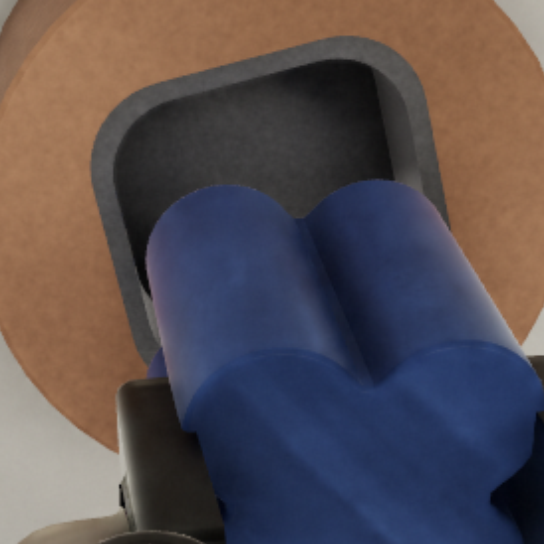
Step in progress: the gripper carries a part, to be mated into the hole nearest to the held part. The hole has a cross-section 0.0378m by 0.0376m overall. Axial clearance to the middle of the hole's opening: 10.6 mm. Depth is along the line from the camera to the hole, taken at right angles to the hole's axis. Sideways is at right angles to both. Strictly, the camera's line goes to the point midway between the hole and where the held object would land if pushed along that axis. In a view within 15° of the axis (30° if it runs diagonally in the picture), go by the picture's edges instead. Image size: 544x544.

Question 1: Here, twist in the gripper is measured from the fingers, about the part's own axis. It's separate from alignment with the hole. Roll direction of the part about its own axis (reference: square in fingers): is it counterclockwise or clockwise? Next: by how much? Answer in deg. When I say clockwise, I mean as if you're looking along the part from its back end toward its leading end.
Clockwise, 2°
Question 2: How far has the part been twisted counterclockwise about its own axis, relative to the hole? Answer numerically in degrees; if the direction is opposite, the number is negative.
-14
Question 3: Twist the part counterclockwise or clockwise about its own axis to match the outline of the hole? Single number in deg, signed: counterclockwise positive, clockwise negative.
14
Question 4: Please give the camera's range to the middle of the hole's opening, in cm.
20.1 cm
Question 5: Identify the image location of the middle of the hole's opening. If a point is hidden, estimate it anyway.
(277, 221)
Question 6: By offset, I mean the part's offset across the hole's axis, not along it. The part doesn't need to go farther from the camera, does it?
No, it doesn't.
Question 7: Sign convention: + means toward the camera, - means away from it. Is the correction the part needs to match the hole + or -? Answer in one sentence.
The correction is +.
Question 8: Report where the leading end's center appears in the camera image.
(292, 316)
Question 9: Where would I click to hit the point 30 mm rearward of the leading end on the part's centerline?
(342, 453)
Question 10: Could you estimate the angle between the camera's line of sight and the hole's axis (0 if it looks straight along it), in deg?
21°
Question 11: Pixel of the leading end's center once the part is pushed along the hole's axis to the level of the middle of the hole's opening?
(277, 284)
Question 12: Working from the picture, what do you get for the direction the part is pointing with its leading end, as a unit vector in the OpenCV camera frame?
[-0.08, -0.43, 0.90]
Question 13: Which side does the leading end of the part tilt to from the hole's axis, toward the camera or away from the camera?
Toward
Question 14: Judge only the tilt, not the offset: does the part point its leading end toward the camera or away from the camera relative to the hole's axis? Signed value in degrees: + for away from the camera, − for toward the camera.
-6
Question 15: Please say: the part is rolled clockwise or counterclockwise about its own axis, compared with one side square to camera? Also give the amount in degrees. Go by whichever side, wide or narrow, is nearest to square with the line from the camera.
Clockwise, 20°
